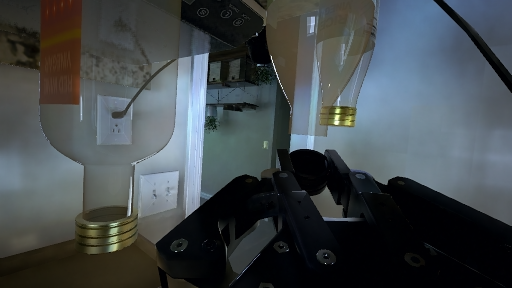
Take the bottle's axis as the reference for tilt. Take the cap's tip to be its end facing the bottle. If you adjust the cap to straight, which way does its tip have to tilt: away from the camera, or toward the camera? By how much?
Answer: Away from the camera, 32 degrees

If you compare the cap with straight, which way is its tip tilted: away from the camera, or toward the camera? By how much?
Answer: Toward the camera, 32 degrees

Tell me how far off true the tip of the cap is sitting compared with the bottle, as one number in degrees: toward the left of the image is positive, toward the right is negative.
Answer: -3°

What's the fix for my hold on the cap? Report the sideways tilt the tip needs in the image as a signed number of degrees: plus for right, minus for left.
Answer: -3°

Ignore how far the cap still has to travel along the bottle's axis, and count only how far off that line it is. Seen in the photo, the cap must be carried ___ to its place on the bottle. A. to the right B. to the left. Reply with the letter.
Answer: B
